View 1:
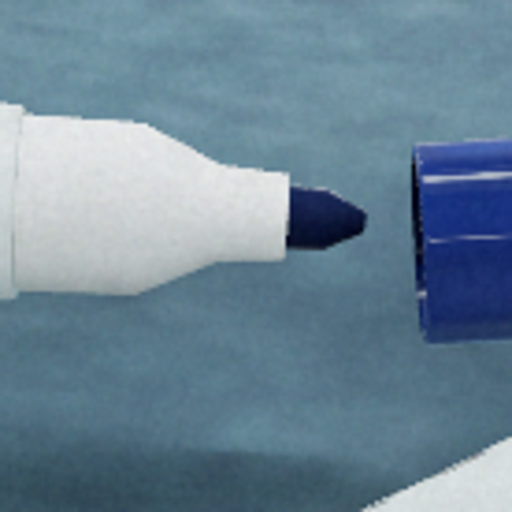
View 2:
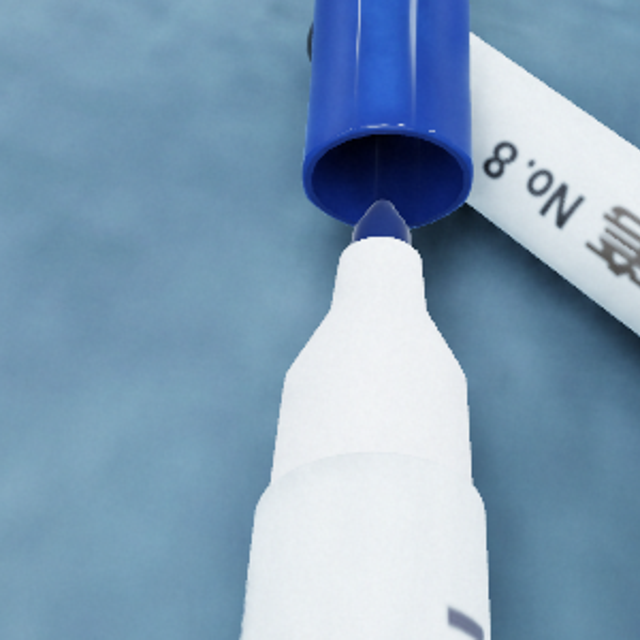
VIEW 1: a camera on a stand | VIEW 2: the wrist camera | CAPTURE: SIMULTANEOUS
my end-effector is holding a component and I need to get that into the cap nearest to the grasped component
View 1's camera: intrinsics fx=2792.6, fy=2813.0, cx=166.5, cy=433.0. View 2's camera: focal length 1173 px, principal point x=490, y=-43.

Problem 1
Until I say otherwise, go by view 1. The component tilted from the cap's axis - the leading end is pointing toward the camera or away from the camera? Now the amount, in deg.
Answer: away, 2 deg
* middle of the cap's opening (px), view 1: x=418, y=245
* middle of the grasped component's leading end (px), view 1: x=365, y=221
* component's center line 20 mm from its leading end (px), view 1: x=99, y=207
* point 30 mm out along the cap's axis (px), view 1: x=22, y=271
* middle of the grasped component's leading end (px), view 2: x=382, y=206
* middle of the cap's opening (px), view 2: x=388, y=181
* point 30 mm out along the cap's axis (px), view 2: x=379, y=550
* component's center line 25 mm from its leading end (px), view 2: x=371, y=498
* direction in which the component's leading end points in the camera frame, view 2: [-0.05, -0.58, 0.81]
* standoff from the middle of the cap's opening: 3.9 mm
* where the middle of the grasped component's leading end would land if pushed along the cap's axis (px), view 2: x=383, y=167
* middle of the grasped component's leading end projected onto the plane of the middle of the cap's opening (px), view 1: x=417, y=218
